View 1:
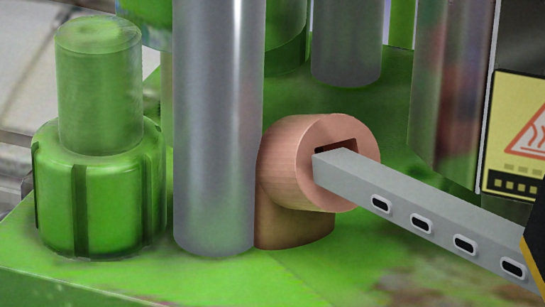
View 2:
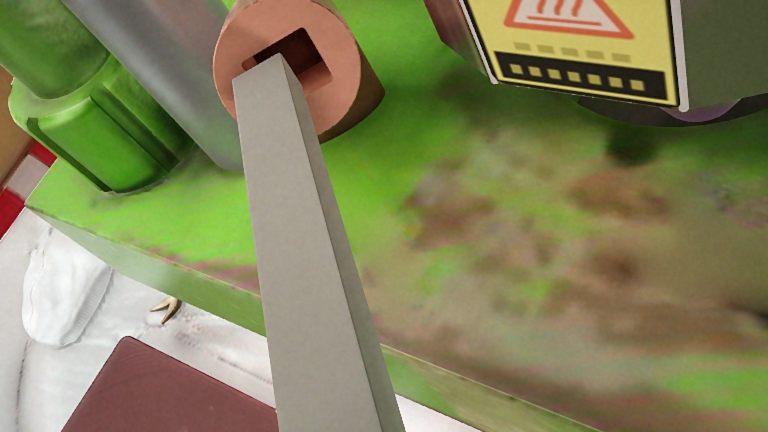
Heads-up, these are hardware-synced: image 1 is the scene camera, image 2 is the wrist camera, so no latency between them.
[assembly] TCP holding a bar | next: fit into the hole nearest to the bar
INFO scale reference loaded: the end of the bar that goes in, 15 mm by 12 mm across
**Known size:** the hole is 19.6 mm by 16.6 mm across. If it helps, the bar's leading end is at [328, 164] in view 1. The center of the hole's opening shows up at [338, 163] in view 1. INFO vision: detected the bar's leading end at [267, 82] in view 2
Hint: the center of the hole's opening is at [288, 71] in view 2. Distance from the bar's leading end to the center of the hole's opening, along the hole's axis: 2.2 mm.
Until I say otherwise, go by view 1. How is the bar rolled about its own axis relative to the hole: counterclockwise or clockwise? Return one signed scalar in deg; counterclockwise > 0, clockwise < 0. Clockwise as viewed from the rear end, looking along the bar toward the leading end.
0

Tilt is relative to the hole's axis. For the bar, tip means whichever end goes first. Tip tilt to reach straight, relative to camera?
2° away from the camera.

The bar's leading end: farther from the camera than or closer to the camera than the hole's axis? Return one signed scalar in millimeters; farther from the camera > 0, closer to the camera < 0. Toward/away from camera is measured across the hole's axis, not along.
-6

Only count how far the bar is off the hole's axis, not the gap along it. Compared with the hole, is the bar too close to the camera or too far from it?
Too close

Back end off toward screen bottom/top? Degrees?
Toward screen bottom, 13°

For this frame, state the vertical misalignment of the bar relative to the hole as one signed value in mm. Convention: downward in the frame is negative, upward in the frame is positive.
-1 mm

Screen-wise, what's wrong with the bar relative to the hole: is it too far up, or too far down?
It's too far down on the screen.
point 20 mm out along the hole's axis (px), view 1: [364, 163]
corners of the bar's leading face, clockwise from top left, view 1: [310, 154], [343, 146], [345, 175], [313, 183]
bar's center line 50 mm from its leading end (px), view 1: [397, 197]
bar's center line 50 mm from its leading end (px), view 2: [289, 185]
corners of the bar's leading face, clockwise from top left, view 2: [230, 79], [279, 50], [302, 86], [255, 113]
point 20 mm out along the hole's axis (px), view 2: [289, 90]
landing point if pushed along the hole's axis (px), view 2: [267, 80]
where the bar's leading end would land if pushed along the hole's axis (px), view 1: [325, 164]
